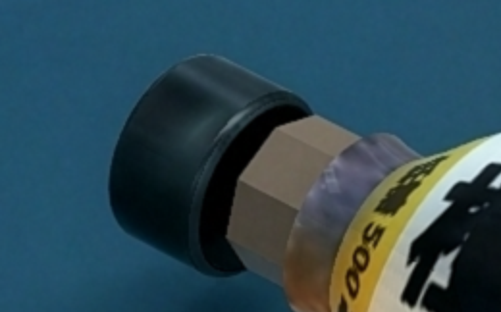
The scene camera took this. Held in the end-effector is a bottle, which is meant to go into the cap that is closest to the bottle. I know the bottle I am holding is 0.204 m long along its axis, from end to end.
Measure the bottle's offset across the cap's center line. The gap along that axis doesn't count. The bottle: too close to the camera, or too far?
Too close
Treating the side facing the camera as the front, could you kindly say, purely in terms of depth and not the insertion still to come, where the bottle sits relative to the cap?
In front of it
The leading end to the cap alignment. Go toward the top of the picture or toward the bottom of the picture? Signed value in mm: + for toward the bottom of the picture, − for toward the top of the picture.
+1
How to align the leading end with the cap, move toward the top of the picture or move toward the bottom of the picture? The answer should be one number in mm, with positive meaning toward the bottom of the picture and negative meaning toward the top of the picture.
+1
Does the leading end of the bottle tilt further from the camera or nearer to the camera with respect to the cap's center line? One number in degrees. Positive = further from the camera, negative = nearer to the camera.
0
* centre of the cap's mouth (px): (258, 188)
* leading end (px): (280, 191)
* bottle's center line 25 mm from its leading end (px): (414, 260)
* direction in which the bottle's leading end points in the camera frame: [-0.76, -0.40, 0.50]
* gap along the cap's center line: 5 mm
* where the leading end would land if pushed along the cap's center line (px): (256, 178)
